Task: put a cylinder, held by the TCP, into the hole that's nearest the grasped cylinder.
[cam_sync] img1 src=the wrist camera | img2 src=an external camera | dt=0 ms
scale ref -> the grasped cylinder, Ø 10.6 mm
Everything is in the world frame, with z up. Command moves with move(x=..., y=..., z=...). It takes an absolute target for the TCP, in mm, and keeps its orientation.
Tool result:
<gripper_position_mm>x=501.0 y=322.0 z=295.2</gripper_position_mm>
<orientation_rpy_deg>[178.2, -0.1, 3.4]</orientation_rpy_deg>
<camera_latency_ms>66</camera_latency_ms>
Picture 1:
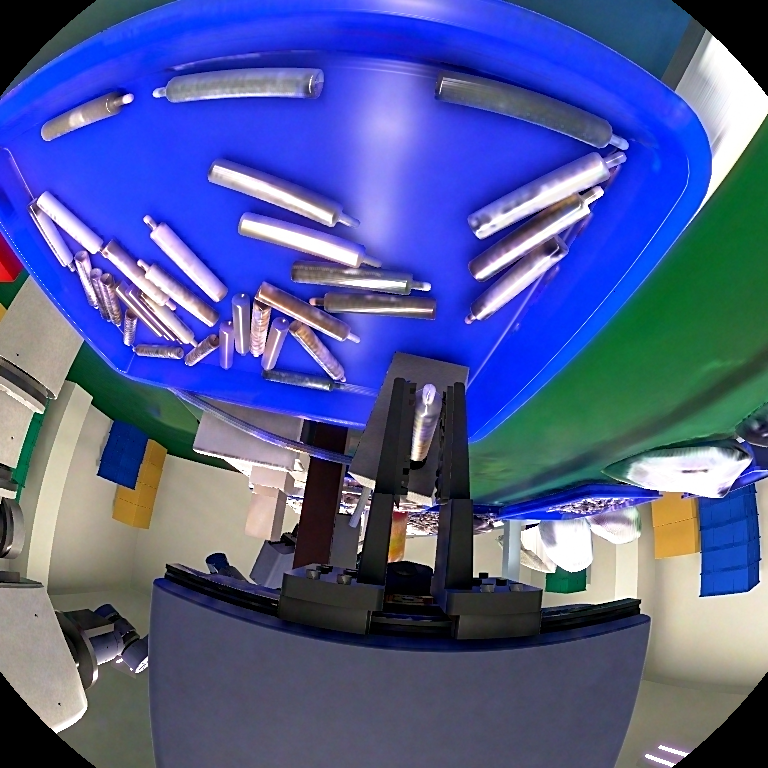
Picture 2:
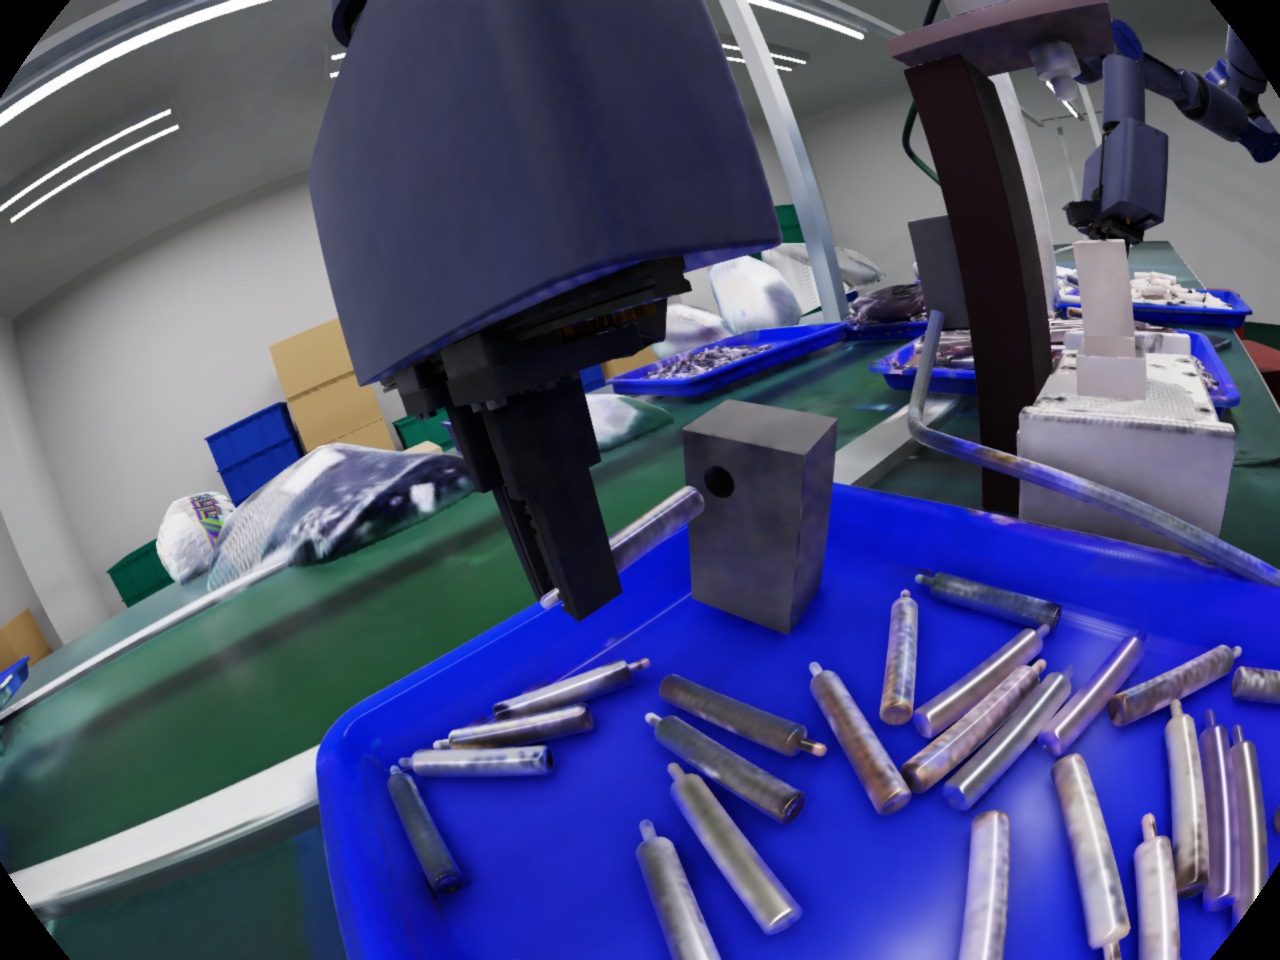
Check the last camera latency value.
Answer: 66 ms
